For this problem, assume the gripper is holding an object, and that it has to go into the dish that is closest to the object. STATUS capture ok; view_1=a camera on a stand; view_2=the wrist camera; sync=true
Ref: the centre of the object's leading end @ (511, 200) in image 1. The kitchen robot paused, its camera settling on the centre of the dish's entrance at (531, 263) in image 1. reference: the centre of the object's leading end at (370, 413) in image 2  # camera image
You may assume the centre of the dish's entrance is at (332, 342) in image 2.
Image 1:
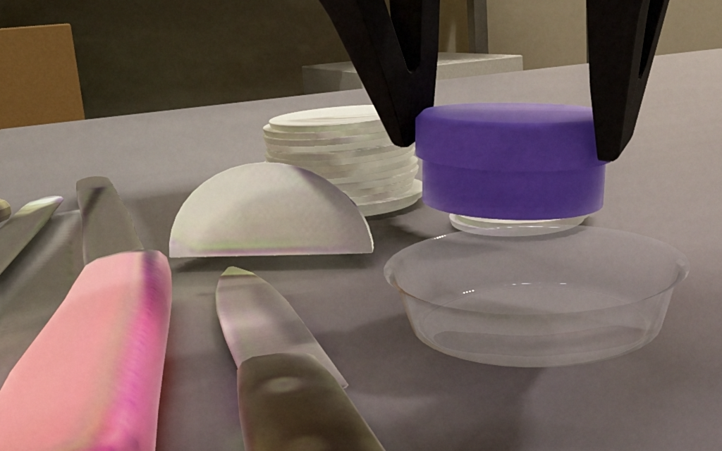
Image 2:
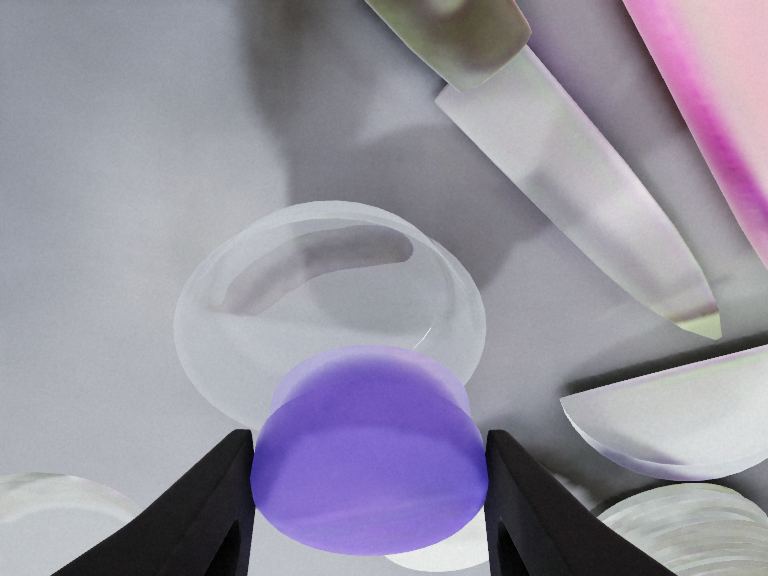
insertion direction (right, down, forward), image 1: [0.07, 0.97, 0.24]
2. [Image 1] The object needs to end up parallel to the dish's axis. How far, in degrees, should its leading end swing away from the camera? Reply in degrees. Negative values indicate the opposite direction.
1
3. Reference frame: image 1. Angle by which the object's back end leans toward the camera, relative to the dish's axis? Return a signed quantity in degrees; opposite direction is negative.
-1
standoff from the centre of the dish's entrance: 10.8 mm
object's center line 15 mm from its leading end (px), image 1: (513, 129)
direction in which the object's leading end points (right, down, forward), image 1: [0.00, 0.97, 0.24]
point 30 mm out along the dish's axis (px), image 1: (527, 115)
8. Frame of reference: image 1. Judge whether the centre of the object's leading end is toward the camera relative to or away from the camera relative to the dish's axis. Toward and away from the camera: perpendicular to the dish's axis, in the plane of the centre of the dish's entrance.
away
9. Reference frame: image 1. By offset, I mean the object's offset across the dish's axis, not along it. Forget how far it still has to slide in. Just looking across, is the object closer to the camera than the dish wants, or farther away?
farther away
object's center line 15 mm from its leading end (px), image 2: (369, 481)
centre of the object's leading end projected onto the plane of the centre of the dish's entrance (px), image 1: (512, 249)
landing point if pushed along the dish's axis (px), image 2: (368, 372)
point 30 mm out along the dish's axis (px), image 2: (332, 470)
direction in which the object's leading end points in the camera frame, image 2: [0.00, -0.65, 0.76]
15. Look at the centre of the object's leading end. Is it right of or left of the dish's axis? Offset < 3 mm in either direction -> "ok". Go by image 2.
right
